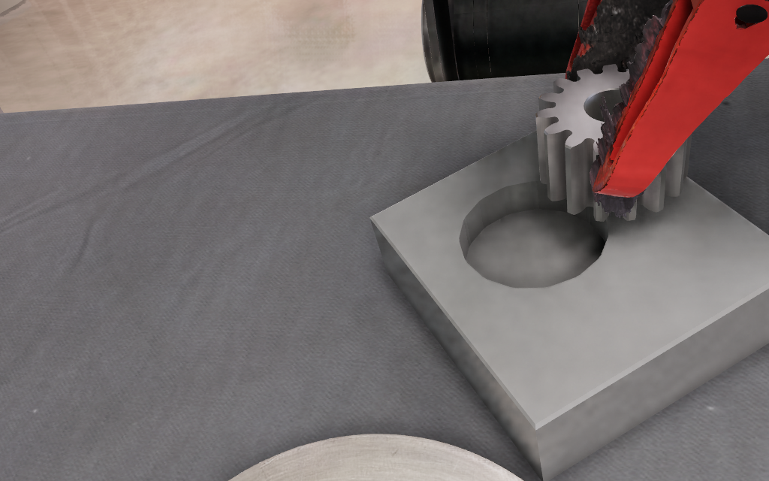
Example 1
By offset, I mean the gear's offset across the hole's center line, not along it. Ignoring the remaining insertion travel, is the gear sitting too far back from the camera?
Yes.
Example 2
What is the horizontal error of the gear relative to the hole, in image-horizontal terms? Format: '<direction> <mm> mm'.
right 24.3 mm
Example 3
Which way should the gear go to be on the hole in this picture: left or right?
left
